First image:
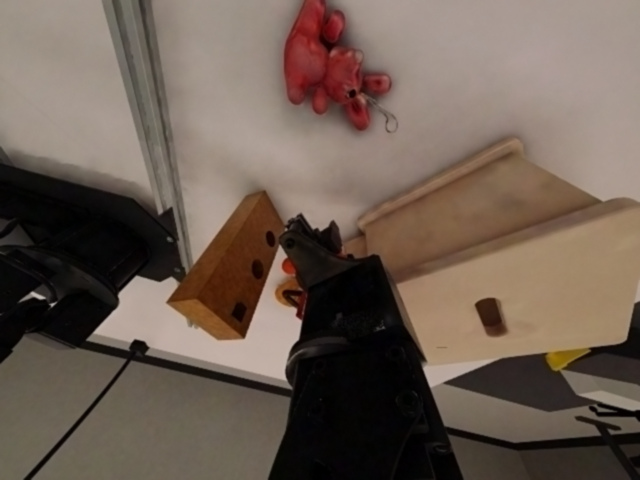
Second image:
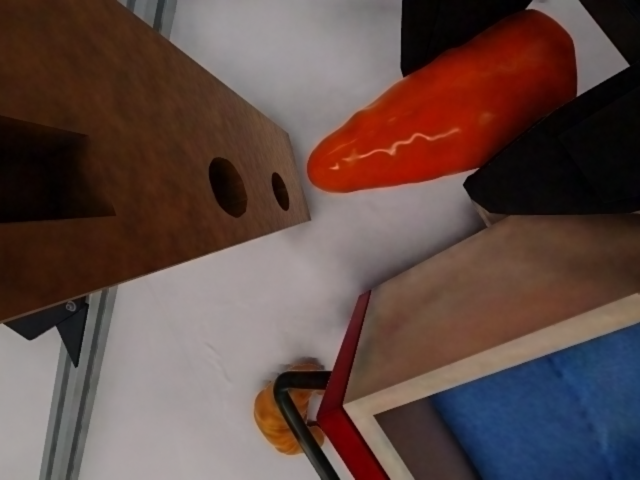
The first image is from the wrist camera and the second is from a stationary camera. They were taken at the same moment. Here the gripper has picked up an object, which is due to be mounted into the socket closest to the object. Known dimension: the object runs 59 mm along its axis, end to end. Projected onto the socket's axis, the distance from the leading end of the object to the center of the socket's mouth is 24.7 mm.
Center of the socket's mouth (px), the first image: (257, 269)
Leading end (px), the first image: (282, 268)
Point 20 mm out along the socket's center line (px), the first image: (276, 266)
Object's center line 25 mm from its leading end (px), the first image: (306, 260)
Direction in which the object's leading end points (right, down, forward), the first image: [-0.91, 0.33, 0.27]
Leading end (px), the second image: (308, 177)
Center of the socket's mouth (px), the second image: (229, 187)
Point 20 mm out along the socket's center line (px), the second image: (289, 167)
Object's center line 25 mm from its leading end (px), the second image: (394, 141)
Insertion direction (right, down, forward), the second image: [-0.94, 0.23, 0.24]
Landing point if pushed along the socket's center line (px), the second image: (233, 200)
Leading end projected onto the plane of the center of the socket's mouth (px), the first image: (259, 271)
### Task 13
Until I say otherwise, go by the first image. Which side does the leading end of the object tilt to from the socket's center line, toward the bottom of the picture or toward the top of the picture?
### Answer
Down
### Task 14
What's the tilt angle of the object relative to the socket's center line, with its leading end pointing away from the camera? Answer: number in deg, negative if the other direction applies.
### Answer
0
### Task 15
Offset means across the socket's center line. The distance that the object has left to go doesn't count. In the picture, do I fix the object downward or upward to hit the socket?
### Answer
Fix it upward in the picture.
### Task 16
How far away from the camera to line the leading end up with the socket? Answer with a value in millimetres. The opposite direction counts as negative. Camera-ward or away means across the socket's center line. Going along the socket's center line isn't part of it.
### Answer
-2.8
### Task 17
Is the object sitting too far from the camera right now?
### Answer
Yes
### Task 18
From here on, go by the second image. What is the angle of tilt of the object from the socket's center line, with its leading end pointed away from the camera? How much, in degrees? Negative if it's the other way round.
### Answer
-7
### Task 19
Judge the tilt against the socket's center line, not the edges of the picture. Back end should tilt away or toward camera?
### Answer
toward
